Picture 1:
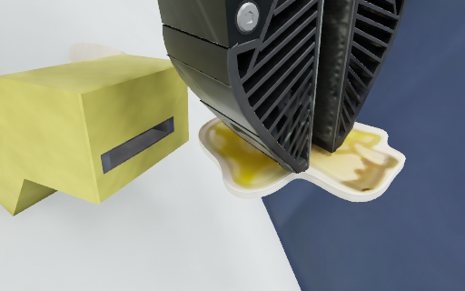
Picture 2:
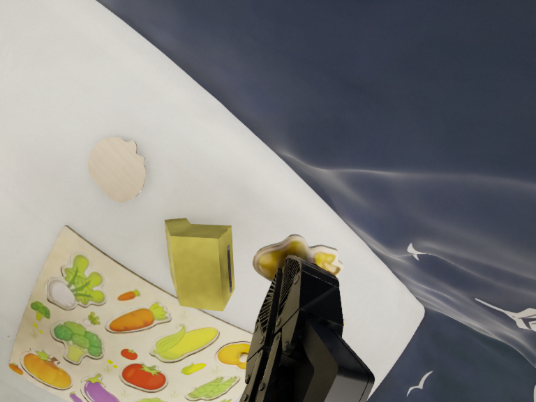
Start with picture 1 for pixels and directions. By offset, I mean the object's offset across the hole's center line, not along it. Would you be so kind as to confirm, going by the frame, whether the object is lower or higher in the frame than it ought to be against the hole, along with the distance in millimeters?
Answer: Higher, 9 mm
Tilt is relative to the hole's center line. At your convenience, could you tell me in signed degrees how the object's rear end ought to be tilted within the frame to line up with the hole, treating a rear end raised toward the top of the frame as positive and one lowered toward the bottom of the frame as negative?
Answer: -2°
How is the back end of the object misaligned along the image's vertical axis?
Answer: Tilted up
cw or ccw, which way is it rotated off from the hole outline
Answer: ccw
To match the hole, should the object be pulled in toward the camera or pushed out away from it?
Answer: Pulled in
